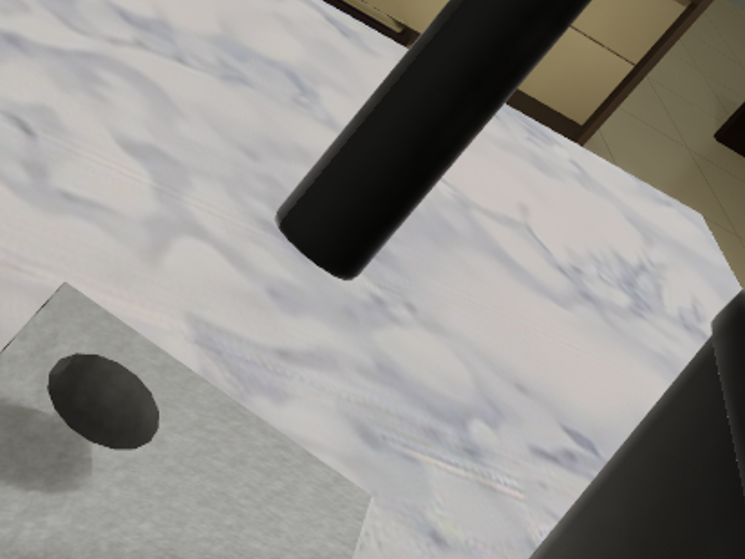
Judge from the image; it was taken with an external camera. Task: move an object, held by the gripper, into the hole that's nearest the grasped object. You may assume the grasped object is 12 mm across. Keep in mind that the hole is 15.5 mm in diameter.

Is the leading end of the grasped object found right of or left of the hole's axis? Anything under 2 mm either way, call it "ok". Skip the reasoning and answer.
Right
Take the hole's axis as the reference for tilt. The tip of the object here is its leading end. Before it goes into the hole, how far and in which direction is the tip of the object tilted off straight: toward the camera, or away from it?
16° toward the camera
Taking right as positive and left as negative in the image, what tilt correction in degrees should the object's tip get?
2°
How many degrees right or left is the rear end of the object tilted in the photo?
2° right.
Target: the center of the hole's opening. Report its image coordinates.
[104, 400]
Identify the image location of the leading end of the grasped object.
[313, 247]
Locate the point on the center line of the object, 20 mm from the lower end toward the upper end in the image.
[423, 115]
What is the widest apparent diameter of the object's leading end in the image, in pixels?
105 px
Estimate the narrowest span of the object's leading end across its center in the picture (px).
24 px
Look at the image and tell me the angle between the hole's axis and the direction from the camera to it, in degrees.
50°
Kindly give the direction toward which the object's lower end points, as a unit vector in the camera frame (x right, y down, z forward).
[-0.63, 0.75, 0.17]
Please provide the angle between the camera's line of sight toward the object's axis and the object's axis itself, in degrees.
77°
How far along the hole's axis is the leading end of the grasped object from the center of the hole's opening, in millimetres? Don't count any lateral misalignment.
35.5 mm
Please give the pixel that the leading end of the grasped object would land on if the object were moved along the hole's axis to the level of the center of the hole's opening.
[164, 438]
